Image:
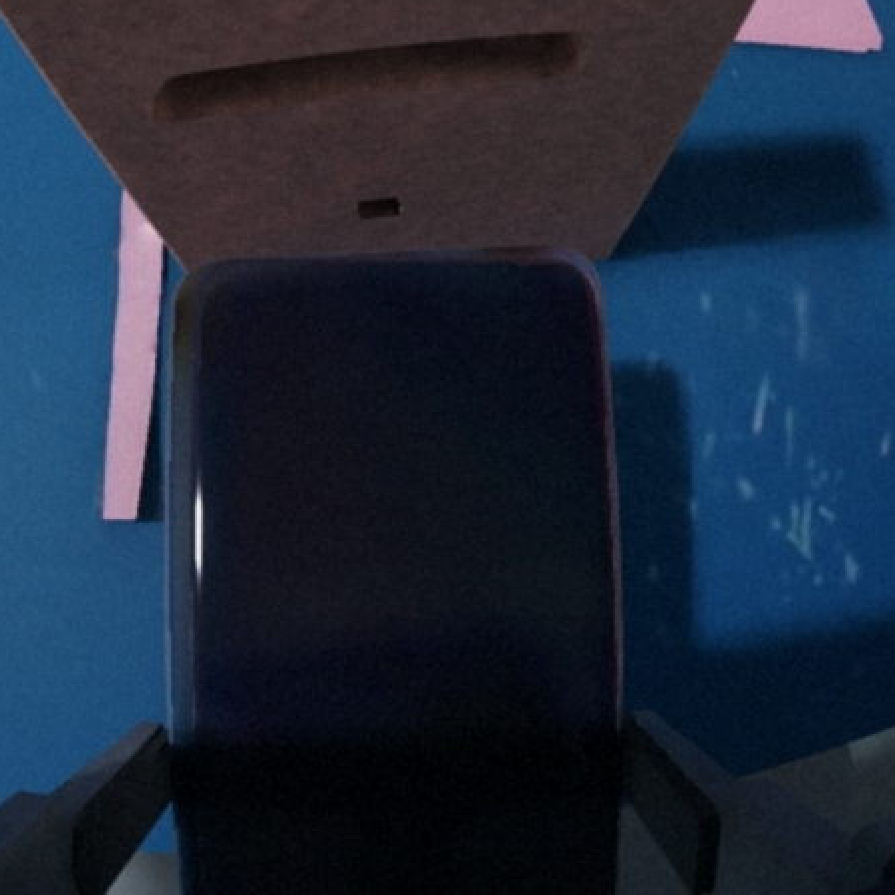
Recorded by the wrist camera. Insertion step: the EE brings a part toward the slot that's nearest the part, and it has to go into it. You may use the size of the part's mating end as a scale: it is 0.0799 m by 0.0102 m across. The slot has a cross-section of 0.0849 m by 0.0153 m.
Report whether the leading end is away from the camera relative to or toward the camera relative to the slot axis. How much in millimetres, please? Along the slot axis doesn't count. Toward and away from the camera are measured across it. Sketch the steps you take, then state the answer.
Leading end at (385, 251), slot at (365, 73)
Gap along the axis ≈ 30.7 mm
Pushed straight in, it lands at (368, 110)
Its miss has a component of 37.0 px away from the camera
Scale that way ≈ 2.84 px/mm
Offset = 37.0 / 2.84 = 13.0 mm
So: Away, 13.0 mm
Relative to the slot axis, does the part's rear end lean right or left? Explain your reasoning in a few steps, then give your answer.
Leading end at (385, 251)
50 mm back along its center line: (392, 529)
If it were straight, that would be at (417, 527)
The difference has a component of 25.6 px left
At about 5.92 px/mm, that's 25.6 / 5.92 = 4.3 mm
Its rear end leans asin(4.3 / 50) = 5° that way, so its leading end points right
So: Left
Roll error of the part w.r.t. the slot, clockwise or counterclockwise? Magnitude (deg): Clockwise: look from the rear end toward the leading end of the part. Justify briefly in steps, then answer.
Across its leading end, its midline runs from (203, 258) to (568, 247)
Matched to the slot, that would run from (203, 258) to (568, 246)
So it's rolled about 1° clockwise
So: Clockwise, 1 degree
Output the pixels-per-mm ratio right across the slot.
5.4
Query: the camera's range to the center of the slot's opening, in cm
15.0 cm
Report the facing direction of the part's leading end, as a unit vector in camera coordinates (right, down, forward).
[-0.02, -0.96, 0.29]
